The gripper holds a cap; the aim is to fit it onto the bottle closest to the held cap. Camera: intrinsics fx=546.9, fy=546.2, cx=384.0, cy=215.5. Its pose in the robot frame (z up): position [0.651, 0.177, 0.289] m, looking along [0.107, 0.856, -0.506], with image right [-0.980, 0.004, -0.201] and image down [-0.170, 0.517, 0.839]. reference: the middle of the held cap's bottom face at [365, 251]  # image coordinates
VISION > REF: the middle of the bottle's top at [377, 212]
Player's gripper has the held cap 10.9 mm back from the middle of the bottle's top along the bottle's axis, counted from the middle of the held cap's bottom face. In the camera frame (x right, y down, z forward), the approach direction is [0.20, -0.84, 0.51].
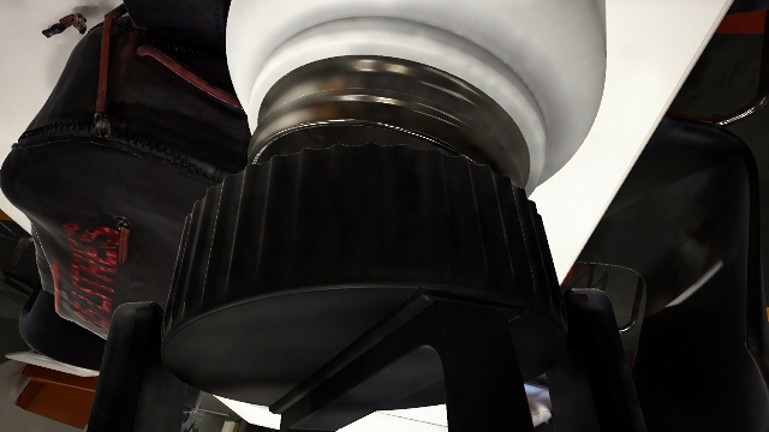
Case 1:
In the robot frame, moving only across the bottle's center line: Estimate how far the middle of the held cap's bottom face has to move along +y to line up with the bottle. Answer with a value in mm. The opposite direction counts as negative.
2.8

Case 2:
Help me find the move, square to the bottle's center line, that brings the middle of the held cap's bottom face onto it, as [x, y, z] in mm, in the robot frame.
[0.0, 2.8, 0.0]

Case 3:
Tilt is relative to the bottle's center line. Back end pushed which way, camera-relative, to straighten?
Away from the camera.

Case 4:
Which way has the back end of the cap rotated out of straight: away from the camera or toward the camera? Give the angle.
Toward the camera, 3°

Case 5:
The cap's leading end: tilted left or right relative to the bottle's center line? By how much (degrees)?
14° left

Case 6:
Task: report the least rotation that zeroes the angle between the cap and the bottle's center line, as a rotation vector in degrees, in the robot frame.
[-1, 14, 0]

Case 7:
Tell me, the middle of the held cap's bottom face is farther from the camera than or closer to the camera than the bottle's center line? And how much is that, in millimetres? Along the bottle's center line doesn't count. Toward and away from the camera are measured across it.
2.7 mm closer

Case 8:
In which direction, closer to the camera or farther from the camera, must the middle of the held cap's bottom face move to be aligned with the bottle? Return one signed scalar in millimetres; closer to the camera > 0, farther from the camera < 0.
-2.7

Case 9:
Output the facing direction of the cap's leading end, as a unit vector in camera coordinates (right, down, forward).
[-0.04, -0.85, 0.53]

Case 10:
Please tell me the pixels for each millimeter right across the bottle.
4.7

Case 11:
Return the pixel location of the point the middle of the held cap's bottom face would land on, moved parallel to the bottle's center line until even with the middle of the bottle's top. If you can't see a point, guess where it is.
[377, 206]

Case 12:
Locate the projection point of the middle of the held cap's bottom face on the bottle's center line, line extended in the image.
[366, 258]
